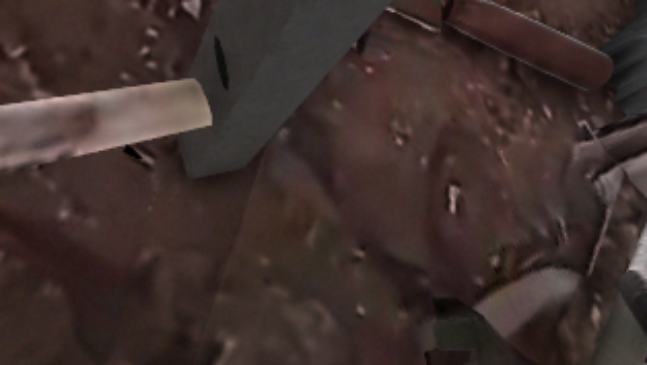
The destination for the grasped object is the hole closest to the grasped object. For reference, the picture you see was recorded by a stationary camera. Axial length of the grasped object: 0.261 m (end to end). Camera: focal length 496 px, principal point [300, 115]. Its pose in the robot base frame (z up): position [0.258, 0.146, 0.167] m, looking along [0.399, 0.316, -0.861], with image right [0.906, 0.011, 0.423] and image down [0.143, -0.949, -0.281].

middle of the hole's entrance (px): [221, 63]
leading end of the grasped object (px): [202, 101]
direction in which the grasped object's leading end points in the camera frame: [0.68, -0.17, 0.71]
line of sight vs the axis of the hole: 69.9°
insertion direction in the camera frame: [0.87, -0.14, 0.47]
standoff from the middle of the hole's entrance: 9 mm
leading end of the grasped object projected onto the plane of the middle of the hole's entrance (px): [232, 97]
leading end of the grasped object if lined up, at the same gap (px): [191, 66]
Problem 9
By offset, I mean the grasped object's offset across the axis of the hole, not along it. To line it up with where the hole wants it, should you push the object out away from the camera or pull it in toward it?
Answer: Push out
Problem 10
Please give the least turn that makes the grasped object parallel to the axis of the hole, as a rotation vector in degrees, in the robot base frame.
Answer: [5, -15, -7]
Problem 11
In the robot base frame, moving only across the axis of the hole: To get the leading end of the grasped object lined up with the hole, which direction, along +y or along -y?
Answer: +y
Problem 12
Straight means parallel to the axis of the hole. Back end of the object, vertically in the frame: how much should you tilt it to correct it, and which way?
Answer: 1.8°, up
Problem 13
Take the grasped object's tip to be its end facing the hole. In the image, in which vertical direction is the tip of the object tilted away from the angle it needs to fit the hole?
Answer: Up
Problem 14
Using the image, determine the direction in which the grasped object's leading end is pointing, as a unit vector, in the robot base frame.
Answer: [0.88, 0.40, -0.28]
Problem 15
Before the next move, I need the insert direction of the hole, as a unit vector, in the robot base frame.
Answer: [0.96, 0.29, 0.00]
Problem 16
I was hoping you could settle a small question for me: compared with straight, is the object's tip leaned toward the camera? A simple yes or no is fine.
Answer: No
